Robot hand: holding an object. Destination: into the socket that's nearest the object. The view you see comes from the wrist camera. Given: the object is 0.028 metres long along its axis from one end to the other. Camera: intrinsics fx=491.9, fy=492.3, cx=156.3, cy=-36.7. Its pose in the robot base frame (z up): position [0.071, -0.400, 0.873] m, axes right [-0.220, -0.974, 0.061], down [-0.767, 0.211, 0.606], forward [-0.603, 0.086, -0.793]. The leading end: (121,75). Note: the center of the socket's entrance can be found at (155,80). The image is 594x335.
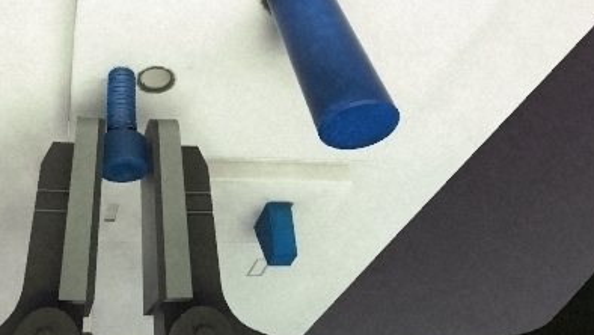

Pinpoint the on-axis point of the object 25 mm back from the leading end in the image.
(123,159)

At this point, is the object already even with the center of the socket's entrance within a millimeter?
Yes

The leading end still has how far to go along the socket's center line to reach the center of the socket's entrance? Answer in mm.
0.8 mm

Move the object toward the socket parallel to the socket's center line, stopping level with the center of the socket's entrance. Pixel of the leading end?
(121,73)

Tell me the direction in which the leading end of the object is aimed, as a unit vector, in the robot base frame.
[0.06, -0.01, -1.00]

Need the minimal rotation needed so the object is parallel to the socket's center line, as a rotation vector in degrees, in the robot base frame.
[0, 4, 0]

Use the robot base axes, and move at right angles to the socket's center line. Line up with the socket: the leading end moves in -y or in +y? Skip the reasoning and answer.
-y

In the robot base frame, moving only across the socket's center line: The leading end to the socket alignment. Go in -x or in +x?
-x

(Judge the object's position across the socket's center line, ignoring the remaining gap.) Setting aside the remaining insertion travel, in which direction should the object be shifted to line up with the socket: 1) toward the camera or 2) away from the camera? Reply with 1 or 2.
2

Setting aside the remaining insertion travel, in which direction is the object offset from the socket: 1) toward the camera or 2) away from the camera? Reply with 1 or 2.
1

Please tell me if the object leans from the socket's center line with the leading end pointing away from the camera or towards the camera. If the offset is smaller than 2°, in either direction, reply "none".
Towards

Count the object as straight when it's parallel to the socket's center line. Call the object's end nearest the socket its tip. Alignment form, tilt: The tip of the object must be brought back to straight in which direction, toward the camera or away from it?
The tip must be brought back 4° away from the camera.

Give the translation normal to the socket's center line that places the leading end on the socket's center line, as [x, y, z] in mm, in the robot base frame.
[-5.7, -8.5, 0.0]

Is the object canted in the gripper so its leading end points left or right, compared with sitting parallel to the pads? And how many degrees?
Left, 1°
